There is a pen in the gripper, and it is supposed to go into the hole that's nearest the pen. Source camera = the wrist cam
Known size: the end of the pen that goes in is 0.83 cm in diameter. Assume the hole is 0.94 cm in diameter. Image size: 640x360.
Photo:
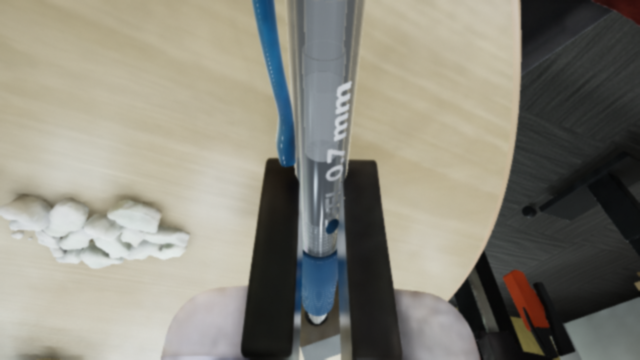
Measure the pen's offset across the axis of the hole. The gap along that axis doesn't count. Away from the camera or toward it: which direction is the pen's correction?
Away from the camera.
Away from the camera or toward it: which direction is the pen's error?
Toward the camera.
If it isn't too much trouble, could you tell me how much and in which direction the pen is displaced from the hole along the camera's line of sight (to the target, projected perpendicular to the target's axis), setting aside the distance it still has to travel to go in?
3 mm toward the camera
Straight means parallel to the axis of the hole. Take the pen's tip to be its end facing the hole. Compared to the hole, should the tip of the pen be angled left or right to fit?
Right.
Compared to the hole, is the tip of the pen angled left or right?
Left.
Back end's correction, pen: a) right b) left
b
